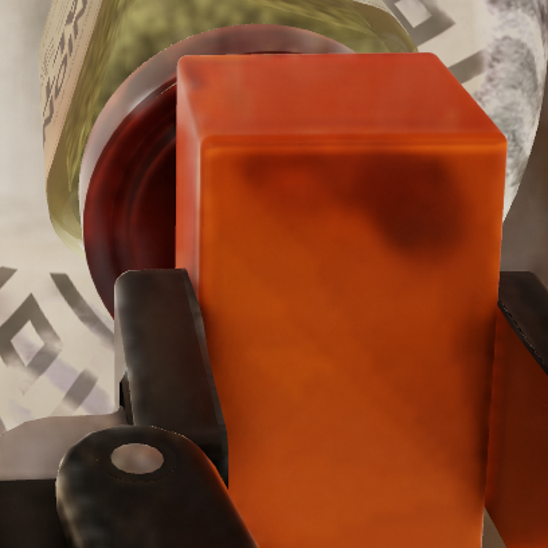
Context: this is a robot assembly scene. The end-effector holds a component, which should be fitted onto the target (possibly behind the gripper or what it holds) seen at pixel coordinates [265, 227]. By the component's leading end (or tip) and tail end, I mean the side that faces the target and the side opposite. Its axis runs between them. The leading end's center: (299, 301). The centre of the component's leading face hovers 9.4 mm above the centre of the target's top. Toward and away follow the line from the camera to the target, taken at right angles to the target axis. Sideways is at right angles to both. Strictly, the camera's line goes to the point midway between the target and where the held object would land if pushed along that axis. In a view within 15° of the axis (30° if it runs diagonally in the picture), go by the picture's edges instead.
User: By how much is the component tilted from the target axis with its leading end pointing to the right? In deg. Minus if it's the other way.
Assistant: 0

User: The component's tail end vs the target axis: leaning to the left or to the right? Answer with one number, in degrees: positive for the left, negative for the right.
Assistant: 0

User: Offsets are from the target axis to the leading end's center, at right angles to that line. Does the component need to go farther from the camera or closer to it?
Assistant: Closer to the camera, by 5.9 mm.

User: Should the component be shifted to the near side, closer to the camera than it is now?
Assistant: Yes
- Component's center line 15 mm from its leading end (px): (320, 361)
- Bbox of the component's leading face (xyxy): [172, 49, 437, 532]
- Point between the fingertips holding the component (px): (323, 347)
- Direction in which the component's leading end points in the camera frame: [0.01, -0.27, 0.96]
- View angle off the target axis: 24°
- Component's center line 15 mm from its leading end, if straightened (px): (321, 362)
